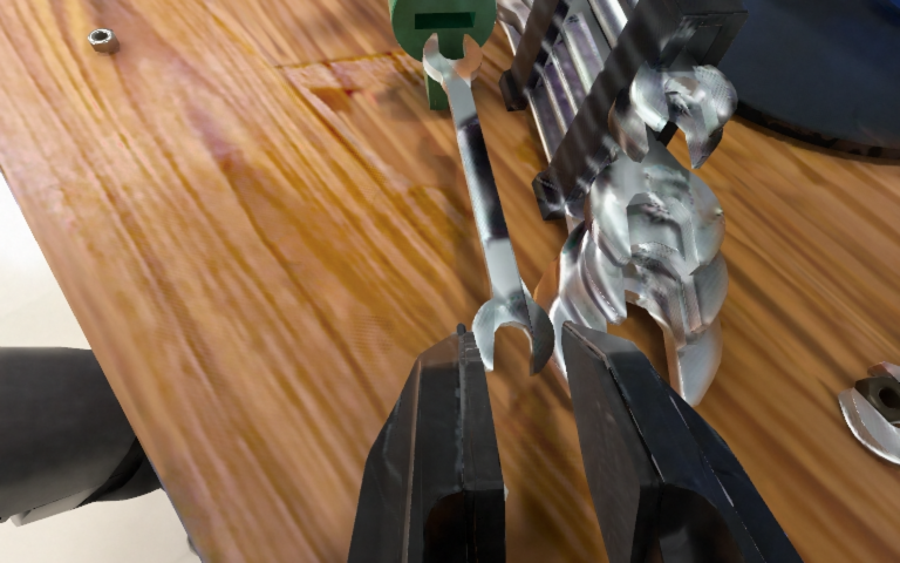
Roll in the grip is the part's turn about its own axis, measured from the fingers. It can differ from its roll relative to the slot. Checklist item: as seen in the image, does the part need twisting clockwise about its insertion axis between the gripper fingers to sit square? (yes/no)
No
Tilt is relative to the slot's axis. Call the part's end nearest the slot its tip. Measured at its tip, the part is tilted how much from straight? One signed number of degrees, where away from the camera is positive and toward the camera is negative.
-6°
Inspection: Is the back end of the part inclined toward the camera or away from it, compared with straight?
The back end is inclined 6° away from the camera.
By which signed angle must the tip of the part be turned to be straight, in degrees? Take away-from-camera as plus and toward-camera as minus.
+6°
